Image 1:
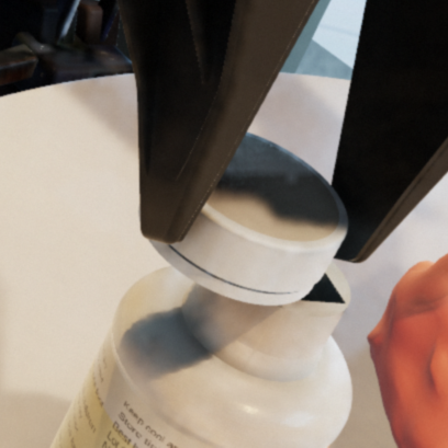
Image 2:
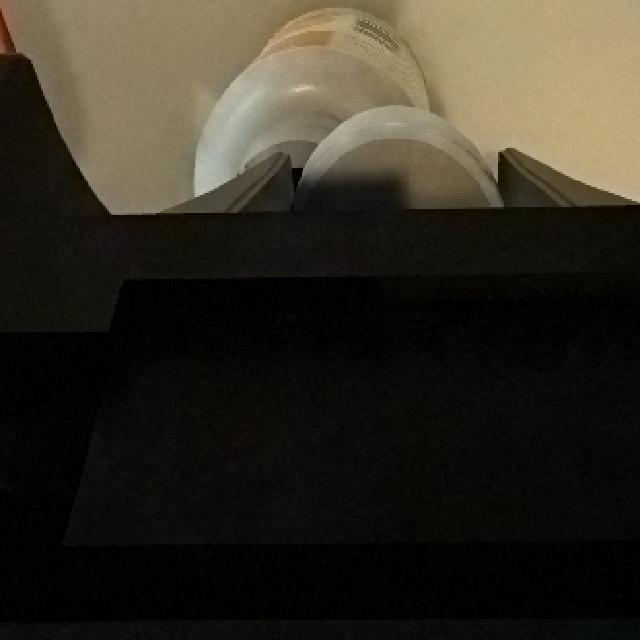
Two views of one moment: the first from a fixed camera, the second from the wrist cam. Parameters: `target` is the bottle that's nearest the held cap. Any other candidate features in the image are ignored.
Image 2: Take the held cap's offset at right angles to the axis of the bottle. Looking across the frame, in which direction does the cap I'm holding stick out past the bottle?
To the right.
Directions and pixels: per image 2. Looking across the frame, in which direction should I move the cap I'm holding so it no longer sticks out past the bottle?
To the left.
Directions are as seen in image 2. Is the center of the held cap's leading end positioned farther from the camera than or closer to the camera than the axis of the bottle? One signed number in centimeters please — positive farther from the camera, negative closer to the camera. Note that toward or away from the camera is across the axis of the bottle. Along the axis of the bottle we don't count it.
-0.93
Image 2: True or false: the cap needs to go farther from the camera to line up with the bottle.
True
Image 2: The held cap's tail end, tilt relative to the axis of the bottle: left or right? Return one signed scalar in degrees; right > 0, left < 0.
0.9
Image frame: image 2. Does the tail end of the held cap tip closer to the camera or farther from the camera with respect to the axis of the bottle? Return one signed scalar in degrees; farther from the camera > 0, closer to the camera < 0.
-1.1
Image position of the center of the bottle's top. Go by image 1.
(285, 267)
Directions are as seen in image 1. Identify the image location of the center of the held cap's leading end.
(228, 240)
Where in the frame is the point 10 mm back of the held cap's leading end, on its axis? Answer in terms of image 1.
(249, 200)
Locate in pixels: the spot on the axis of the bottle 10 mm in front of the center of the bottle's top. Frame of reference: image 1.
(305, 231)
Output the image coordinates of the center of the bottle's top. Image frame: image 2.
(298, 225)
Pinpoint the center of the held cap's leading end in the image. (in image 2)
(398, 216)
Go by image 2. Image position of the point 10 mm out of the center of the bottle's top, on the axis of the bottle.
(290, 248)
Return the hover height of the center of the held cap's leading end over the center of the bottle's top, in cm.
0.85 cm
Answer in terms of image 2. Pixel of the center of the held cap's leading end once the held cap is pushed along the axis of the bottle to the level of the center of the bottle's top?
(398, 198)
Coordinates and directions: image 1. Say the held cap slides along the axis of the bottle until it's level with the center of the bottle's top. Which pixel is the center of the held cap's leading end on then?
(211, 272)
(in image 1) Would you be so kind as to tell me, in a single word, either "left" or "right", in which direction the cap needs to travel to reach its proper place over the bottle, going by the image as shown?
right
